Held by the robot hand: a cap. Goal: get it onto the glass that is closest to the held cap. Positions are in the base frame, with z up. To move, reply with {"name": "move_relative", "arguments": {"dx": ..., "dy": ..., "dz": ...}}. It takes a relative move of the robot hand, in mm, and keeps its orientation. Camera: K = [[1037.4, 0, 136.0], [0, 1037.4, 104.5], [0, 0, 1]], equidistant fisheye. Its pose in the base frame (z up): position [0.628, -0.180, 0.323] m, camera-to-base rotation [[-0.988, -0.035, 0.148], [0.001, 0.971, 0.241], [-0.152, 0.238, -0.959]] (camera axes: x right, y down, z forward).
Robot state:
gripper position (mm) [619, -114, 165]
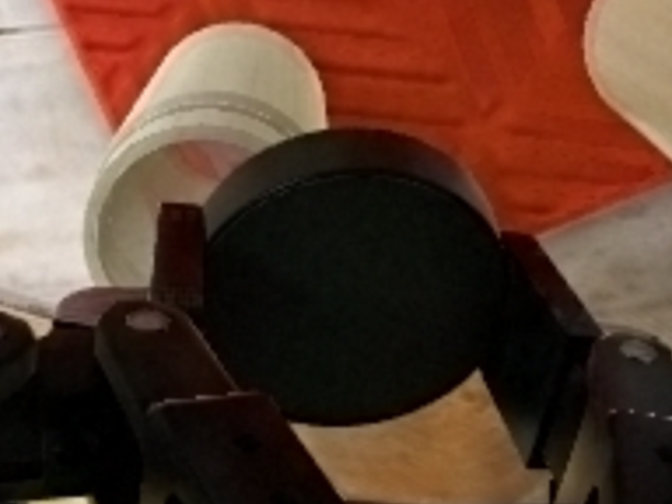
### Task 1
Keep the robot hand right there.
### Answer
{"name": "move_relative", "arguments": {"dx": 0, "dy": 0, "dz": 0}}
